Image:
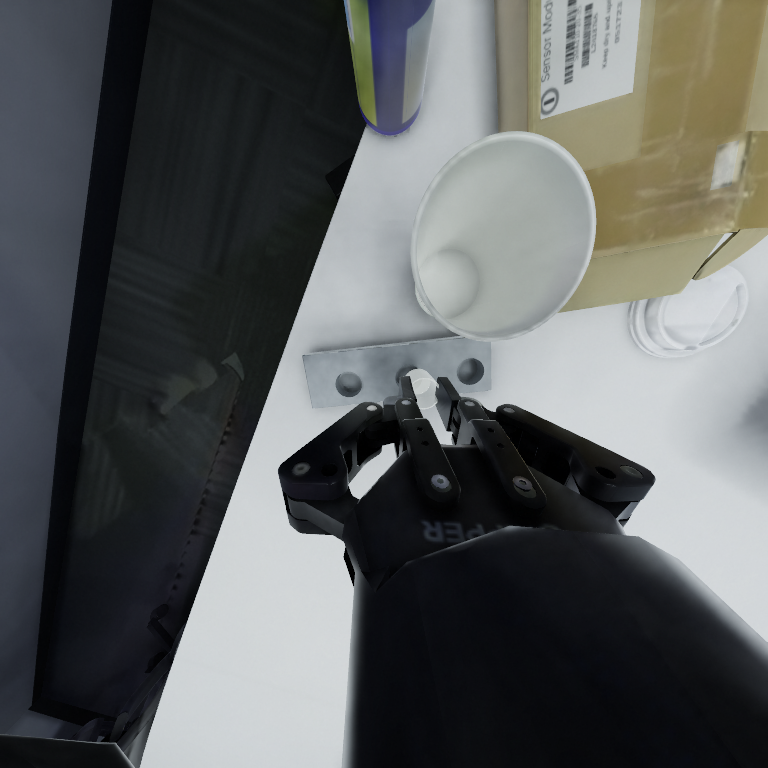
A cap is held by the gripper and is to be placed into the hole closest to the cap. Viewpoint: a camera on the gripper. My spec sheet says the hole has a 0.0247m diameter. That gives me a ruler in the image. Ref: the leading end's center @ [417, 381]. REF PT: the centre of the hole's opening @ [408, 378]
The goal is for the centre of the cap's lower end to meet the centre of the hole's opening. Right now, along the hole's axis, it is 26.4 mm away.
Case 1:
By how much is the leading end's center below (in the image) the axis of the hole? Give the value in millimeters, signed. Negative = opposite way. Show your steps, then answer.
Leading end at [417, 381], hole at [408, 378]
Gap along the axis ≈ 26.4 mm
Pushed straight in, it lands at [414, 375]
Its miss has a component of 2.8 px toward the top of the picture
Scale that way ≈ 1.06 px/mm
Offset = 2.8 / 1.06 = 2.6 mm
=> -2.6
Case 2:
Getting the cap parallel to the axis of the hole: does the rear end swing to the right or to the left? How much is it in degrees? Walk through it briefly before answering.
Leading end at [417, 381]
20 mm back along its center line: [421, 389]
If it were straight, that would be at [420, 388]
The difference has a component of 1.2 px to the right
At about 1.37 px/mm, that's 1.2 / 1.37 = 0.9 mm
Its rear end leans asin(0.9 / 20) = 3° that way, so its leading end points to the left
=> 3 deg left
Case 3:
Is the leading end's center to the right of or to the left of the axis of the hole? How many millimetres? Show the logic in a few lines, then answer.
Leading end at [417, 381], hole at [408, 378]
Gap along the axis ≈ 26.4 mm
Pushed straight in, it lands at [414, 375]
Its miss has a component of 5.2 px to the right
Scale that way ≈ 1.09 px/mm
Offset = 5.2 / 1.09 = 4.8 mm
=> 4.8 mm right
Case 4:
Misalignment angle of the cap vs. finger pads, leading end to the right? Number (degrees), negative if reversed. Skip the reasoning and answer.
0
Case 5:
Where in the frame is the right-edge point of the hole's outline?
[422, 378]
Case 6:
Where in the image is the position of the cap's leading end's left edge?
[403, 382]
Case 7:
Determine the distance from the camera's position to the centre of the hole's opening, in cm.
22.0 cm
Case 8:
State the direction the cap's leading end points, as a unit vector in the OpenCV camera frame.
[-0.02, -0.30, 0.95]
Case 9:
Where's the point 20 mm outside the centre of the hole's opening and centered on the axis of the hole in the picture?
[410, 383]
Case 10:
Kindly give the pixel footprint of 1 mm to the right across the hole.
1.1
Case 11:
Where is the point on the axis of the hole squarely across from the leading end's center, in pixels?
[411, 385]
